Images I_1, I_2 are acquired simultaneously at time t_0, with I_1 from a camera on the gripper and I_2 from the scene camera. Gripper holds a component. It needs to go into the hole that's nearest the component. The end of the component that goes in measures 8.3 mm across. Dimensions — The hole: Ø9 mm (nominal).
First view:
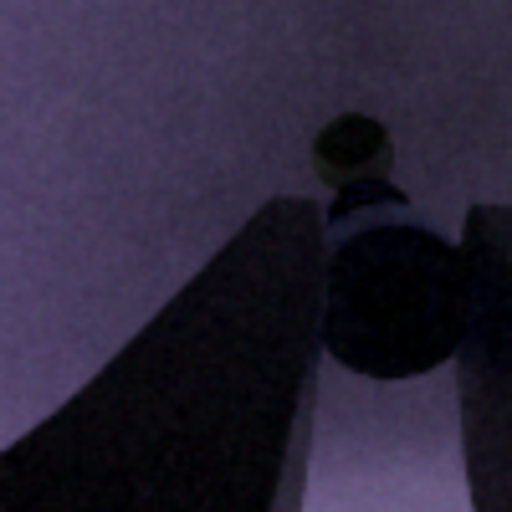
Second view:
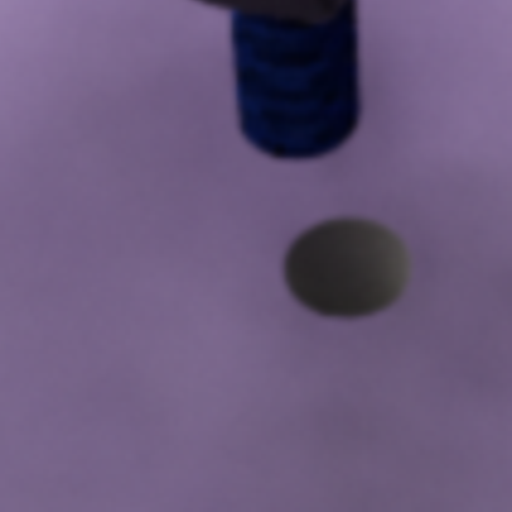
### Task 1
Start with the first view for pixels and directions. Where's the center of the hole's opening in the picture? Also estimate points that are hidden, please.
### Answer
[352, 154]

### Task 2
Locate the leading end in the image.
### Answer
[369, 217]

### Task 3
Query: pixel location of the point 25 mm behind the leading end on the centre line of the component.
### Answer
[386, 293]

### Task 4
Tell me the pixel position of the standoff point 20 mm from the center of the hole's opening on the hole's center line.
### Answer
[361, 197]

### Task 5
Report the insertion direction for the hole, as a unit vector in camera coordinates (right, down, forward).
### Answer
[0.08, -0.06, 0.99]

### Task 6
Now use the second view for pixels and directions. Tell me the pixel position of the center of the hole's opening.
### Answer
[347, 266]

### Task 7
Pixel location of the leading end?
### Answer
[299, 117]

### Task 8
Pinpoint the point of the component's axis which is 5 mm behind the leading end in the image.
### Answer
[297, 71]

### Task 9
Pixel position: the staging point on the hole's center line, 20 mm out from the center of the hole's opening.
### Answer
[339, 93]

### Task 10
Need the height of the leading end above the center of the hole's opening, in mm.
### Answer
17 mm

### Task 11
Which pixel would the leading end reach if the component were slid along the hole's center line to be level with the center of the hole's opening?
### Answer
[309, 266]

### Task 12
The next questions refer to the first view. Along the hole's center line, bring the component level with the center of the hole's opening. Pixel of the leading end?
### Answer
[361, 177]

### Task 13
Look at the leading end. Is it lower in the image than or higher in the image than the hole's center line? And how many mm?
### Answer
lower, 3 mm

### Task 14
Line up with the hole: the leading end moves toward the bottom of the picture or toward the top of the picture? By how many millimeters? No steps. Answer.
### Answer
up, 3 mm
